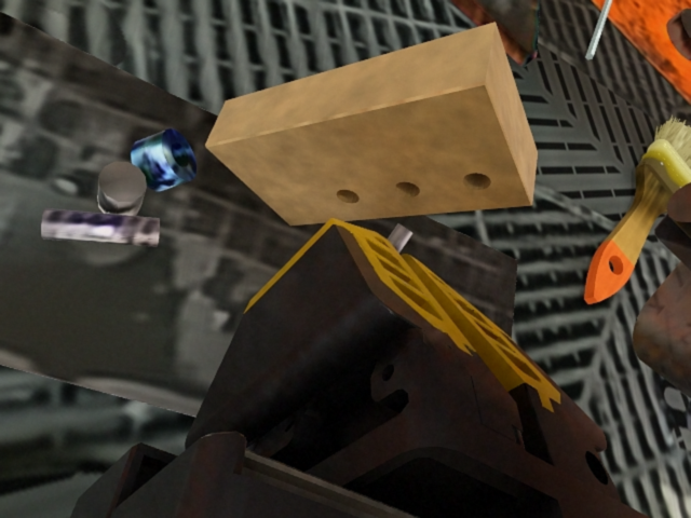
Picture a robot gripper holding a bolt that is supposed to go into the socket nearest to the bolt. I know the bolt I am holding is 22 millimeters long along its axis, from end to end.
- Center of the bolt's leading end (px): (405, 228)
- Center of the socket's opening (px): (407, 189)
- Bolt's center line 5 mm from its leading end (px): (395, 242)
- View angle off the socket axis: 56°
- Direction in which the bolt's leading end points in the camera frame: [0.56, -0.83, -0.08]
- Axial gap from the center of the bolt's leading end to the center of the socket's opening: 14.0 mm
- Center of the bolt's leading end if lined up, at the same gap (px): (397, 228)
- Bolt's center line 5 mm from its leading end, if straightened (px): (402, 243)

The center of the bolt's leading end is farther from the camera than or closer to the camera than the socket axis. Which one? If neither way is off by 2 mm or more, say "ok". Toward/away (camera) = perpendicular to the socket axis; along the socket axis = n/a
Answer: ok

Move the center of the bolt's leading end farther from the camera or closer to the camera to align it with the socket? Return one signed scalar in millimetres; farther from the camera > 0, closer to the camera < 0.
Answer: 1.3

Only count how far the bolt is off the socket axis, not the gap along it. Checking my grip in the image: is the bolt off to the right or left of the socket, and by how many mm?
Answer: Right, 2.1 mm

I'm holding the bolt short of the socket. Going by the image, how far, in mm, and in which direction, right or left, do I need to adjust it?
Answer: 2.1 mm, left

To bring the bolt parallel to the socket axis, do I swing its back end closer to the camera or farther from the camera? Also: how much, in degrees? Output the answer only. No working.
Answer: 28° closer

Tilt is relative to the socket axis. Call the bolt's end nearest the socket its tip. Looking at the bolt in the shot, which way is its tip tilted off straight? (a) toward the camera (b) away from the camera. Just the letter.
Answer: a
